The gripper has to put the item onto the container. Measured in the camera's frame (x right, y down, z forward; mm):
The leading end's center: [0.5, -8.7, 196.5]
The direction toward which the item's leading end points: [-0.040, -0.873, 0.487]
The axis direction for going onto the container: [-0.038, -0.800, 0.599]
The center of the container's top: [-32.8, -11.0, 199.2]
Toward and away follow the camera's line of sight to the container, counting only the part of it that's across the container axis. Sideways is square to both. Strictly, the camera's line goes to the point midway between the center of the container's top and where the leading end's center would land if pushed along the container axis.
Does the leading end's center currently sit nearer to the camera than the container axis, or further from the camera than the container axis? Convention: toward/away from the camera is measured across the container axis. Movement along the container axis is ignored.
Nearer
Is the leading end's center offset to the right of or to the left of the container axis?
Right
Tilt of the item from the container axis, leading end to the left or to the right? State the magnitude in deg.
1° left
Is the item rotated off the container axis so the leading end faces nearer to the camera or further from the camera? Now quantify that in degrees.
8° nearer
